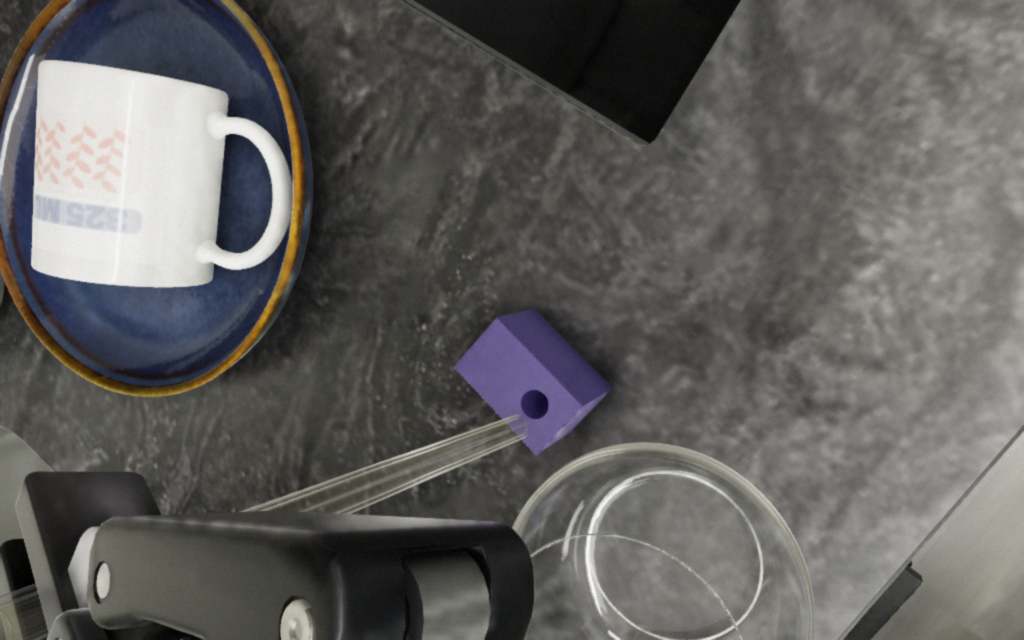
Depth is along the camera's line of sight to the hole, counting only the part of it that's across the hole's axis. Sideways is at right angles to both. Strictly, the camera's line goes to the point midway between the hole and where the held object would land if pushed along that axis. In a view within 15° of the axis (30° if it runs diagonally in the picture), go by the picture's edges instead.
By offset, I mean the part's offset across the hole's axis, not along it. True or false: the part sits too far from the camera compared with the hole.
True
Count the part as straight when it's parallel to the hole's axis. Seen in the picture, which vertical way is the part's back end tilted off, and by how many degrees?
Up, 3°
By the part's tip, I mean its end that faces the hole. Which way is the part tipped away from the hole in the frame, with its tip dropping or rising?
dropping
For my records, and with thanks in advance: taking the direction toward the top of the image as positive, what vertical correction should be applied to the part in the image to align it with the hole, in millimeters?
+4.9 mm
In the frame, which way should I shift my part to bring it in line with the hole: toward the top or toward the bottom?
top
